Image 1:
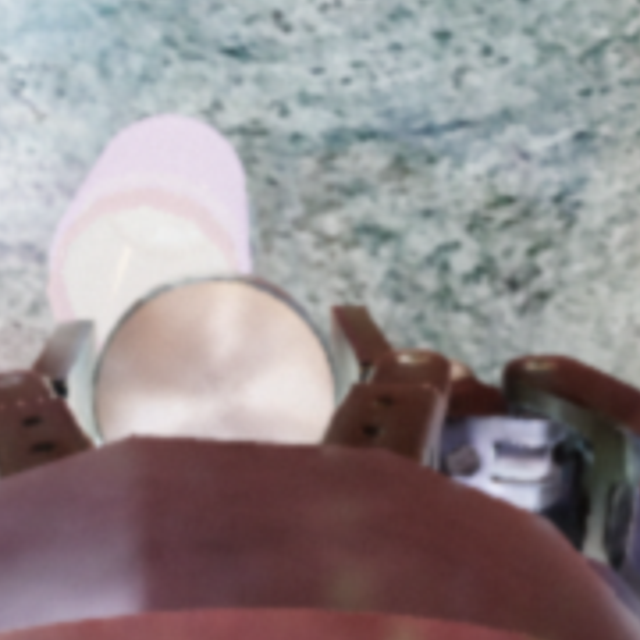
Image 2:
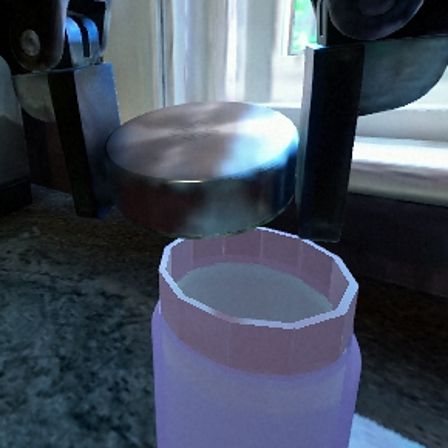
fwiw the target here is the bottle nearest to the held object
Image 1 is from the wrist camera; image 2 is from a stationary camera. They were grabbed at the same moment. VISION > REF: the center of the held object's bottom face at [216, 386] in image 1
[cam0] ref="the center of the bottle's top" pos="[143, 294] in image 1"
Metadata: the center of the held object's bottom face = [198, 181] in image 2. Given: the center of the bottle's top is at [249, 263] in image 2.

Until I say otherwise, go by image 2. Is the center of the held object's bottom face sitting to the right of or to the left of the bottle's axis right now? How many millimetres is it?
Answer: left, 11.9 mm
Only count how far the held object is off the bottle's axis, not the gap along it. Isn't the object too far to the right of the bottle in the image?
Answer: No
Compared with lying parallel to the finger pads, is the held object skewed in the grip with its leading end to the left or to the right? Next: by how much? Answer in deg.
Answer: left, 1 degree
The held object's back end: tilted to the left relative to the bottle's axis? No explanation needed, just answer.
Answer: yes
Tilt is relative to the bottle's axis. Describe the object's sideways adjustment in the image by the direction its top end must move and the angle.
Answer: Right, 3°
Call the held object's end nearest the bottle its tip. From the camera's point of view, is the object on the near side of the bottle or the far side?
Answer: The far side.
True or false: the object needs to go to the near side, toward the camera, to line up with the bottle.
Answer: True
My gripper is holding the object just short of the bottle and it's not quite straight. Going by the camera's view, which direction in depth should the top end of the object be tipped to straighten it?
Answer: Away from the camera
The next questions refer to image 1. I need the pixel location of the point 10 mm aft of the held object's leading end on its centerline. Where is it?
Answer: [215, 396]
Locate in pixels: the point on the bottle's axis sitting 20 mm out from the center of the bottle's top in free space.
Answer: [133, 333]
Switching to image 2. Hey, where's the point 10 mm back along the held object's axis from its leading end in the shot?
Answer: [195, 146]
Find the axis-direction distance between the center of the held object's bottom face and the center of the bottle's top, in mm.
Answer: 12.7 mm
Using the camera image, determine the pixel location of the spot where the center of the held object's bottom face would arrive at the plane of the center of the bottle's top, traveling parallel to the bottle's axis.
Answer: [198, 227]
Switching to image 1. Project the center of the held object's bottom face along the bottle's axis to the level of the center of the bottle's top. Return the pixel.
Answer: [216, 358]
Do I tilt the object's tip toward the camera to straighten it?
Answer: Yes.
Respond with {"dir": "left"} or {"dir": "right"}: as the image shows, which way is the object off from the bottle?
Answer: {"dir": "right"}
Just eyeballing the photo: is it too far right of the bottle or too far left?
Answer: It's too far right.
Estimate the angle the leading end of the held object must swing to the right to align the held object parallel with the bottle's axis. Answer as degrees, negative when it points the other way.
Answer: -2
